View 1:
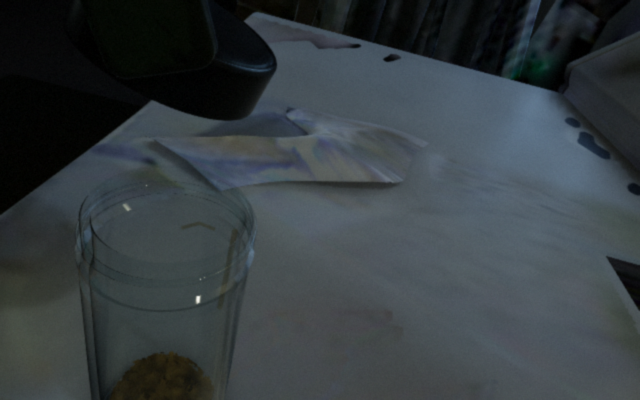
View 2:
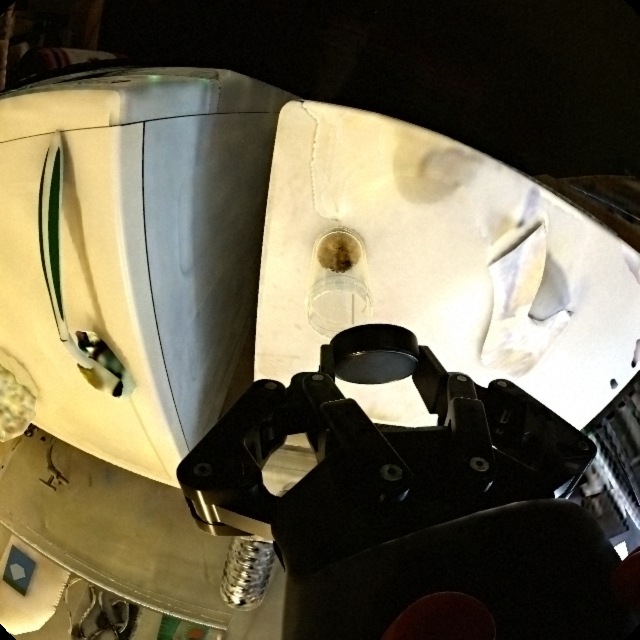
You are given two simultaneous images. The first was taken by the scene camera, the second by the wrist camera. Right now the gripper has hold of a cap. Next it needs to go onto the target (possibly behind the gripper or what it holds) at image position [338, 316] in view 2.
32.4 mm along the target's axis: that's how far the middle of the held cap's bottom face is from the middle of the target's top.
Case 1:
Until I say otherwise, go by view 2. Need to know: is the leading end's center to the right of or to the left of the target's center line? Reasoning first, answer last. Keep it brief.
Leading end at (373,346), target at (338,316)
Gap along the axis ≈ 32.4 mm
Pushed straight on, it lands at (370,311)
Its miss has a component of 31.7 px to the right
Scale that way ≈ 1.54 px/mm
Offset = 31.7 / 1.54 = 20.6 mm
Answer: right
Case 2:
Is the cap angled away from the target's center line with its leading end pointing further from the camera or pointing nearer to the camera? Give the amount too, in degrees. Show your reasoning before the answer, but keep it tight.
Leading end at (373,346)
10 mm back along its center line: (374,362)
If it were straight, that would be at (374,358)
The difference has a component of 4.5 px further from the camera
At about 1.28 px/mm, that's 4.5 / 1.28 = 3.5 mm
Its rear end leans asin(3.5 / 10) = 20° that way, so its leading end points nearer to the camera
Answer: 20° nearer
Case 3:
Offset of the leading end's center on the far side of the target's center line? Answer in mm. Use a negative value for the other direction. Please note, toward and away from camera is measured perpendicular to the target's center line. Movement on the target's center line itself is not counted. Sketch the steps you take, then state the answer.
View 2: leading end at (373,346), target at (338,316)
View 1: leading end at (168,62), target at (171,208)
Let g be the gap along the axis, d the offset away from view 2's camera, and s the offset to the right in view 2
s ≈ 20.6 mm
In view 2 it looks 15.8 mm out along the axis: 0.61 g + 0.79 d - 0.07 s = 15.8
In view 1 it looks 38.3 mm out along the axis: 0.78 g - 0.04 d + 0.62 s = 38.3
Solving: g = 32.6 mm, d = -3.3 mm
Answer: -3.3
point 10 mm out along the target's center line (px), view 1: (172,177)
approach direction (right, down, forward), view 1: [-0.21, 0.79, 0.57]
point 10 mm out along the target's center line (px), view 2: (338,326)
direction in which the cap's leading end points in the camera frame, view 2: [0.03, -0.85, 0.52]
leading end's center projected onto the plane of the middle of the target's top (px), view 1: (166,165)
